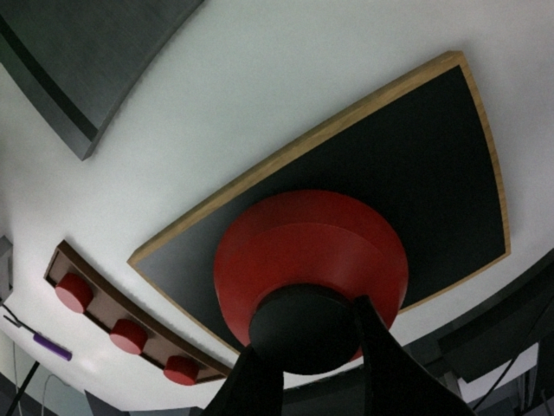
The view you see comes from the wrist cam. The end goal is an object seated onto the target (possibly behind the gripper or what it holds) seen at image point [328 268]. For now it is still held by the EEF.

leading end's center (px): (309,288)
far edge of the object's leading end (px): (313,357)
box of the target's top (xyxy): [125, 49, 511, 364]
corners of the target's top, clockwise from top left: (125,262), (462,49), (511,254), (250,364)
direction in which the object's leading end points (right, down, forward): [0.15, -0.26, 0.95]
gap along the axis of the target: 0.0172 m
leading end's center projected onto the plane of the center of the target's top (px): (309,267)
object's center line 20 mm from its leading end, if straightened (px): (309,318)
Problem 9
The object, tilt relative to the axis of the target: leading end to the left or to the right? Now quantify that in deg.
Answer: 2° right
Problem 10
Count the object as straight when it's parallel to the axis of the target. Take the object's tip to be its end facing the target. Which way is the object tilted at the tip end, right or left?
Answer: Right
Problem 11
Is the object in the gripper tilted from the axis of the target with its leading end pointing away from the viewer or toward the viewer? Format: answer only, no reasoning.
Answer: away
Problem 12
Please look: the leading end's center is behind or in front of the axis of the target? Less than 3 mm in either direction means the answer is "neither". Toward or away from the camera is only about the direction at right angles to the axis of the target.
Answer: neither
